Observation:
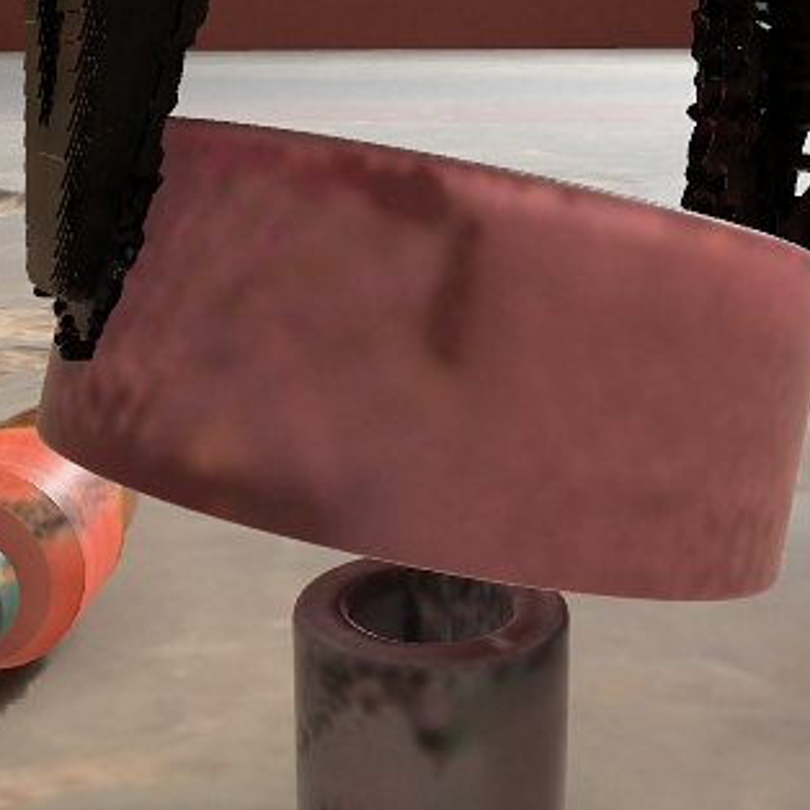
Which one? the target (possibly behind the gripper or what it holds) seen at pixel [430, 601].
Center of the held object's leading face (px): [402, 495]
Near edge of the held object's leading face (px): [420, 572]
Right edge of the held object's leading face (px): [763, 569]
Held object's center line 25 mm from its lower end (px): [454, 240]
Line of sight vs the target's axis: 65°
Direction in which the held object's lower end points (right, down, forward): [-0.20, 0.98, -0.05]
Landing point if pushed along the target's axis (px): [403, 618]
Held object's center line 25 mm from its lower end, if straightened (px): [400, 238]

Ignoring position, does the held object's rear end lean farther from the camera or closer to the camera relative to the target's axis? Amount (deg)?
Farther, 12°

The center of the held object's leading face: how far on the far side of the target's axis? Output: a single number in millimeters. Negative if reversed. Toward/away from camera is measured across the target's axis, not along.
-4.0

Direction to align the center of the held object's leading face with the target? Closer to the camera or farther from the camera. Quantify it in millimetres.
Farther, 4.0 mm
